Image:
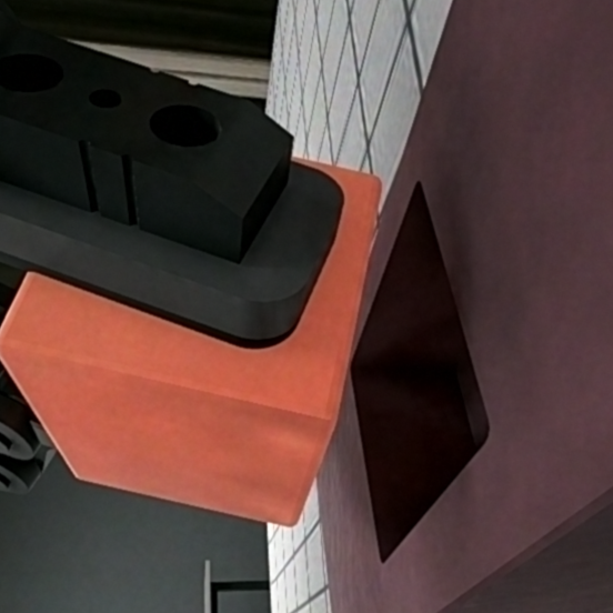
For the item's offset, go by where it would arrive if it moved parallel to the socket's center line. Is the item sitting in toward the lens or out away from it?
in
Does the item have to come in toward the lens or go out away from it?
out
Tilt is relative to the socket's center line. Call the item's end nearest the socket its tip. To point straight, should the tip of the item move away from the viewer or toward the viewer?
away
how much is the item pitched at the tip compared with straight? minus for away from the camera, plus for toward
+10.4°
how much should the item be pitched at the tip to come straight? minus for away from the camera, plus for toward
-10.4°
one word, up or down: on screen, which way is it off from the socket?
up
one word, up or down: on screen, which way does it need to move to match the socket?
down
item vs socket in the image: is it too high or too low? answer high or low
high
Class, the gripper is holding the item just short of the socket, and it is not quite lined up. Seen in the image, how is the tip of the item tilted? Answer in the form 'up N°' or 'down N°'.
down 11.7°
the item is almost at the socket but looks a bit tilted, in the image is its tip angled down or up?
its tip is angled down.
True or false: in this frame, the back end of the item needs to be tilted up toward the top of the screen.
False
